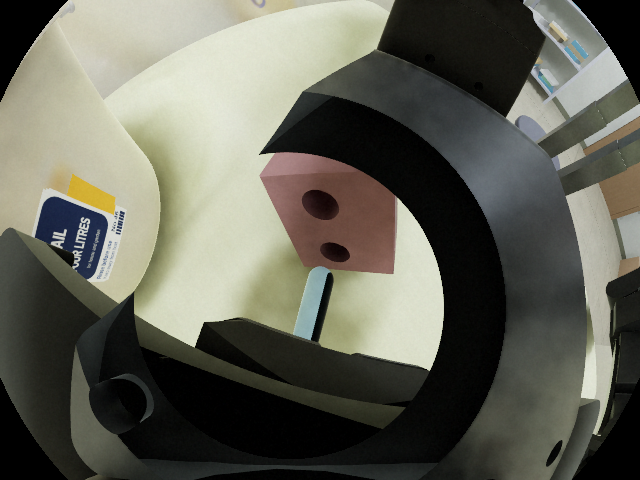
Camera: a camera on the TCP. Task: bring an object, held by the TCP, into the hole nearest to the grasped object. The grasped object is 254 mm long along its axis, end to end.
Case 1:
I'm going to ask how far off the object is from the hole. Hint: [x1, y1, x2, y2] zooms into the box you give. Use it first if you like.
[250, 180, 400, 330]
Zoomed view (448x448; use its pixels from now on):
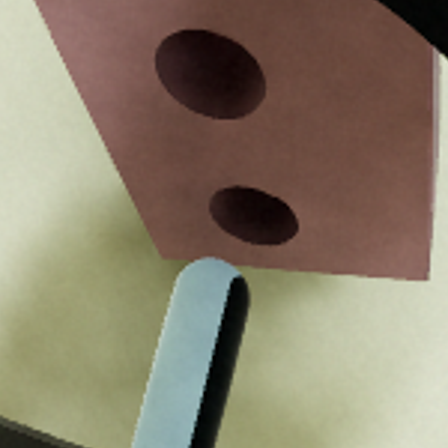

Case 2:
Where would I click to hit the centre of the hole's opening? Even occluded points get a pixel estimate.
[253, 217]

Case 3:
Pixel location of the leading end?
[219, 268]

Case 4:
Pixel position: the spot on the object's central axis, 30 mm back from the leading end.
[178, 414]

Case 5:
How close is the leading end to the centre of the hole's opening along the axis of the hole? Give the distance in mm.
7.6 mm

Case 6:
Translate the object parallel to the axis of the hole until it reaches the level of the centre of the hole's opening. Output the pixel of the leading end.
[228, 233]

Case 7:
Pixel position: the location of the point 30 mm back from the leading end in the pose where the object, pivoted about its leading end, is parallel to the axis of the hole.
[174, 423]

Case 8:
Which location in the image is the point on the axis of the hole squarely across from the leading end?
[243, 253]

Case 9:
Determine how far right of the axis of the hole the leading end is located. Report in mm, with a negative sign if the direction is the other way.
-3.5

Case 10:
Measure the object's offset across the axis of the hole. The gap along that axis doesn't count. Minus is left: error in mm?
-3.5 mm

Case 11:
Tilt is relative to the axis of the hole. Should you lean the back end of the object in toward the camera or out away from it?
away

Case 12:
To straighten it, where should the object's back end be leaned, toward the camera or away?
It should be leaned away from the camera.

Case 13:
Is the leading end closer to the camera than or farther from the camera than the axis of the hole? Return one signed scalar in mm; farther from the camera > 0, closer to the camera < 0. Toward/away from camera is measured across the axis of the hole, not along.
7.5
